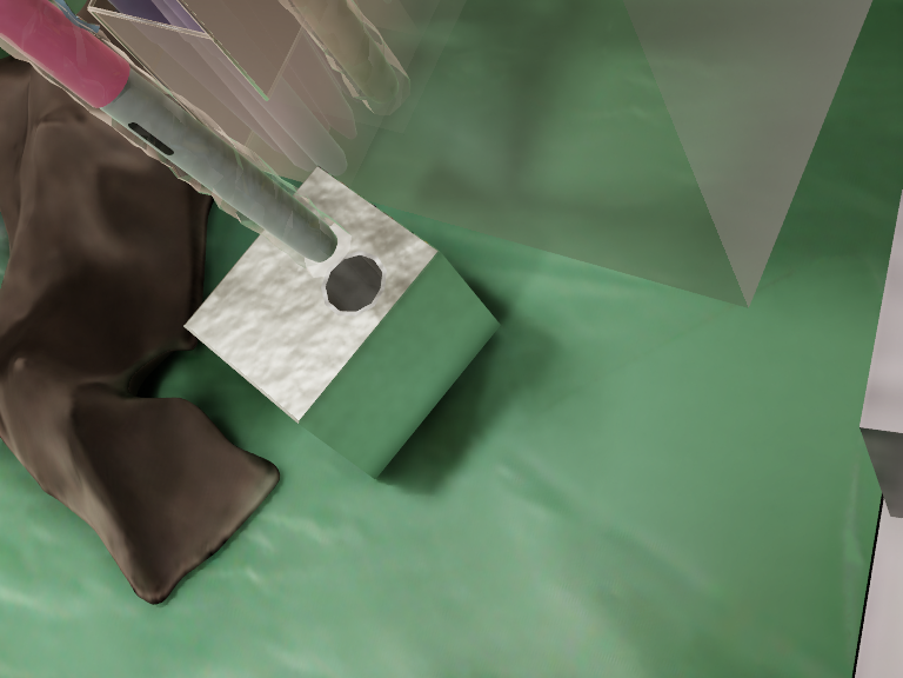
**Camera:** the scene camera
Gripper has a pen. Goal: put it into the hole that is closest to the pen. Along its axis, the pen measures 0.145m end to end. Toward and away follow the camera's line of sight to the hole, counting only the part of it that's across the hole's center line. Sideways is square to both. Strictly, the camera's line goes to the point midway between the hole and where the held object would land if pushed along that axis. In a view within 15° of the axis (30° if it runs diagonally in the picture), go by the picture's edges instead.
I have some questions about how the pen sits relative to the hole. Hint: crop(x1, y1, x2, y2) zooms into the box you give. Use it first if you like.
crop(160, 80, 460, 380)
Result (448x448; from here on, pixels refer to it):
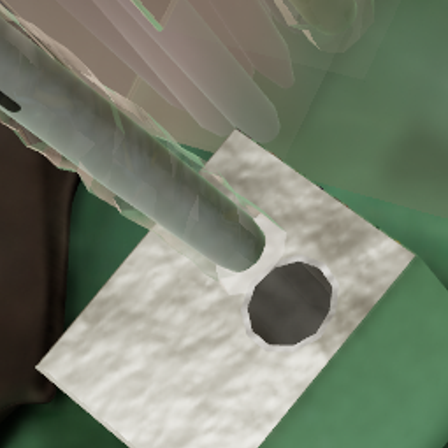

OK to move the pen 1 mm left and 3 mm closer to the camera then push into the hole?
Not yet. That move goes the wrong way. Swing the pen's rear end 6° right and 16° closer to the camera, pivoting on its bottom. Move the pen 1 mm left and 3 mm farther from the camera. Then slide it straight in.
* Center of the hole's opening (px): (289, 303)
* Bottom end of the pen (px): (250, 254)
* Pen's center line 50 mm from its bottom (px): (58, 108)
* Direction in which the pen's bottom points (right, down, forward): [0.57, 0.43, 0.70]
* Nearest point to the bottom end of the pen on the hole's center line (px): (236, 250)
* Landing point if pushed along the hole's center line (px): (302, 307)
